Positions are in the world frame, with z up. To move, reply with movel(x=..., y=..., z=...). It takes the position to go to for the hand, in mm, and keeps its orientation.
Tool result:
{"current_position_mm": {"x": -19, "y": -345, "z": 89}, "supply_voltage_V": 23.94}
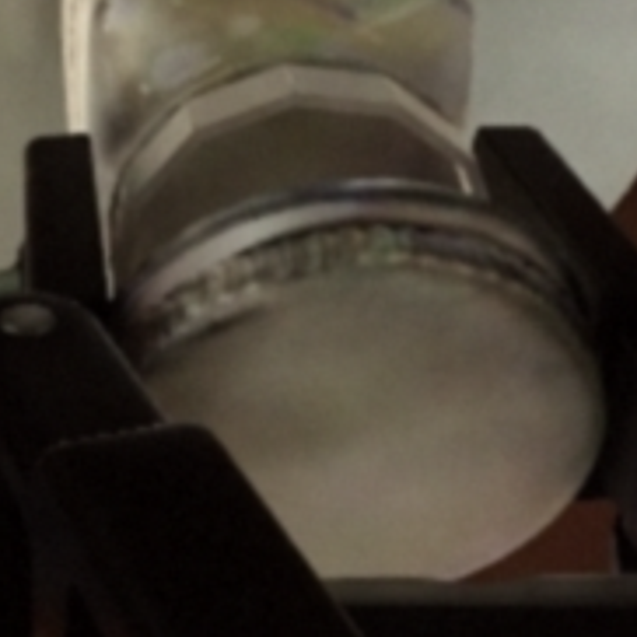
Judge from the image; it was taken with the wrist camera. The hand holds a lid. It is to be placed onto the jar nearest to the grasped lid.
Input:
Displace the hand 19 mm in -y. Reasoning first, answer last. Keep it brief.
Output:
Now at {"x": -19, "y": -345, "z": 89}
Move by {"x": 0, "y": -19, "z": 0}
x: -19 + 0 = -19
y: -345 - 19 = -364
z: 89 + 0 = 89
=> movel(x=-19, y=-364, z=89)
